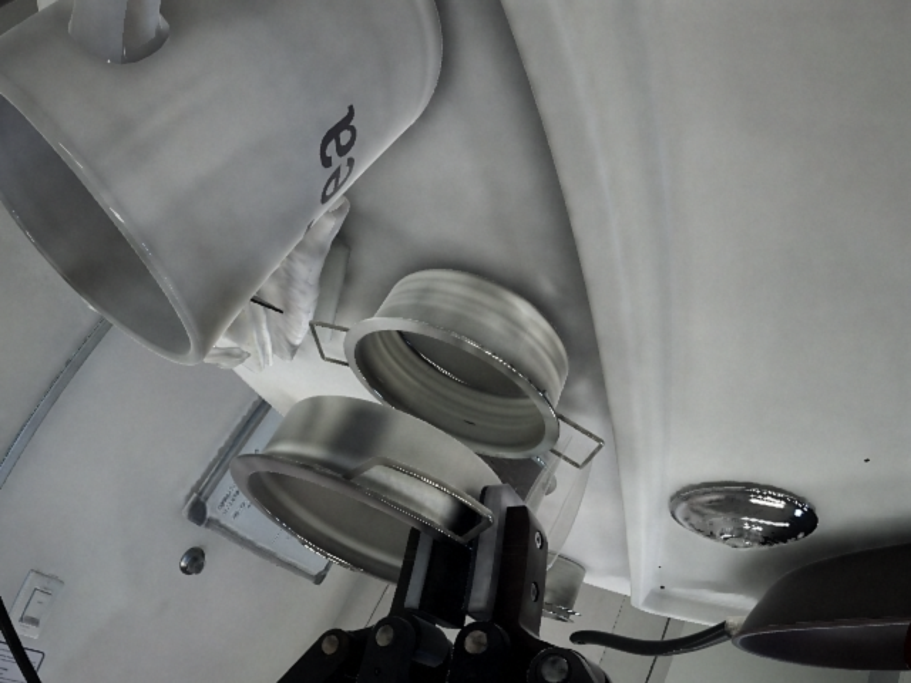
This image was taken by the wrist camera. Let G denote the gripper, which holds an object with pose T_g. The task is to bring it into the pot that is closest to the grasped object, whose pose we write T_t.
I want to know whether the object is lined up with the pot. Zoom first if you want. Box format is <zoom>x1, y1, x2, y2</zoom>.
<zoom>220, 230, 620, 630</zoom>
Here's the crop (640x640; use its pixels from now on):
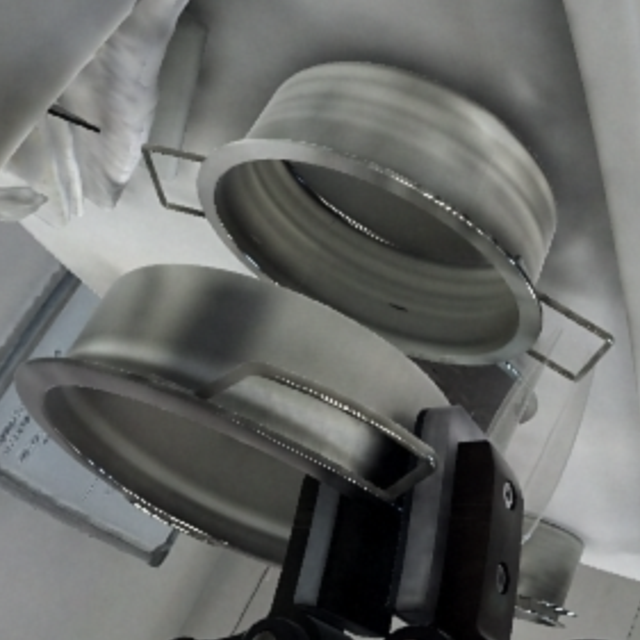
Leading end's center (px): [277, 383]
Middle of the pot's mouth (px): [359, 271]
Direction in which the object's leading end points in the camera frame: [0.32, -0.69, 0.65]
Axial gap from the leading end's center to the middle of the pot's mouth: 40.0 mm
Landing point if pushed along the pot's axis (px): [353, 240]
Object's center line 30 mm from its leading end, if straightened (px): [214, 501]
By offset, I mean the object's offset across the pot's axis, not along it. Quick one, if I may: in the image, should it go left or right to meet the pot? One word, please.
right
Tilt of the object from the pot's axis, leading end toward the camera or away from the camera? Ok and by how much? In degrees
Away, 10°
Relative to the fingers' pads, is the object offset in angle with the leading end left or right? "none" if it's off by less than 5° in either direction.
Right
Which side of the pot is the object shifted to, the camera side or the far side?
The camera side, 14.9 mm.
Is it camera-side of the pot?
Yes.
